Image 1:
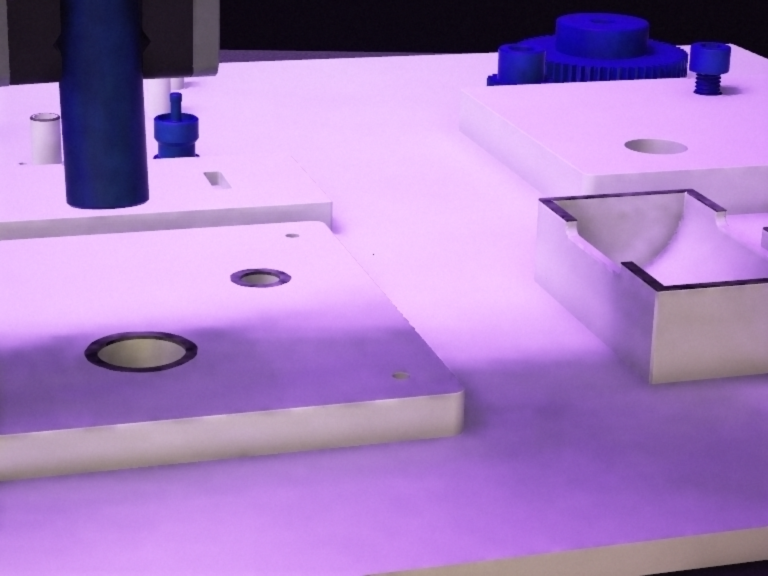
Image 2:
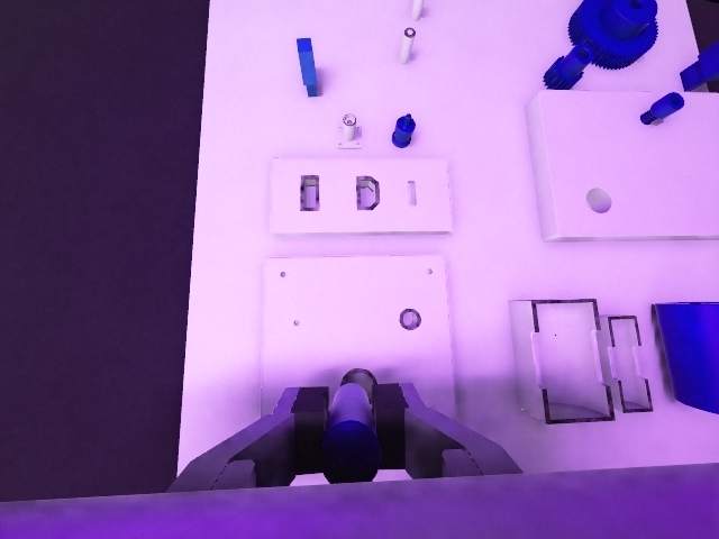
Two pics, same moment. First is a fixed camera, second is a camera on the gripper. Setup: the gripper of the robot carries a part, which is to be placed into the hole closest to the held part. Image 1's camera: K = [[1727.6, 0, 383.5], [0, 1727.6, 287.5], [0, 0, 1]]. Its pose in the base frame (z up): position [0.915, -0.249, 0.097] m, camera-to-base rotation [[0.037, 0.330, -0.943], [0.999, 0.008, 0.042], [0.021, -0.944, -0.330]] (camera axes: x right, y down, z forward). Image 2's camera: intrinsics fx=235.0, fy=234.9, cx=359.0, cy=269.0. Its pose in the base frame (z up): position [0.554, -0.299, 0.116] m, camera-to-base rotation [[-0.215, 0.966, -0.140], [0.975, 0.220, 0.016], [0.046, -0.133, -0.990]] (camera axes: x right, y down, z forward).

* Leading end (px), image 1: [108, 203]
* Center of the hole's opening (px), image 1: [141, 351]
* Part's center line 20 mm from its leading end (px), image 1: [102, 98]
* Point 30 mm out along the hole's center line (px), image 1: [137, 203]
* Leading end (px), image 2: [351, 401]
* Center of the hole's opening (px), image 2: [359, 388]
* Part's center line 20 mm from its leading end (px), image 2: [350, 416]
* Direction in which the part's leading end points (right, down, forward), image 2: [-0.03, 0.26, 0.97]
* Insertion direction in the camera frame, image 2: [-0.05, 0.13, 0.99]
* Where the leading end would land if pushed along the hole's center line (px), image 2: [350, 380]
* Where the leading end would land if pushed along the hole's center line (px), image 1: [112, 344]
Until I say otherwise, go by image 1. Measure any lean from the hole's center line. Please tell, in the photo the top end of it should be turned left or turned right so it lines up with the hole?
right
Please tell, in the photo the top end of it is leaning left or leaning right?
left
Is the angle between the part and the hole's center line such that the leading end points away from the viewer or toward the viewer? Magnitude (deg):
Toward, 7.3 degrees
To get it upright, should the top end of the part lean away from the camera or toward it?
toward
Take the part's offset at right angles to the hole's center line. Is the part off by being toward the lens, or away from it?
Away from the lens, 4.0 mm.
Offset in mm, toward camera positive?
-4.0 mm
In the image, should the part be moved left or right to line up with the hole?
Right
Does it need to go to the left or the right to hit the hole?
right
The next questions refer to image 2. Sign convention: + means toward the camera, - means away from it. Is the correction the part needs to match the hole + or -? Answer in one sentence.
The correction is -.
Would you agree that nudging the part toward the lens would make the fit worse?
Yes
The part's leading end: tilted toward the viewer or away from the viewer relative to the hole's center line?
Away
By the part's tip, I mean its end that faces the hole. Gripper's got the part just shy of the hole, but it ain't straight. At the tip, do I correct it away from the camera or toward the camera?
Toward
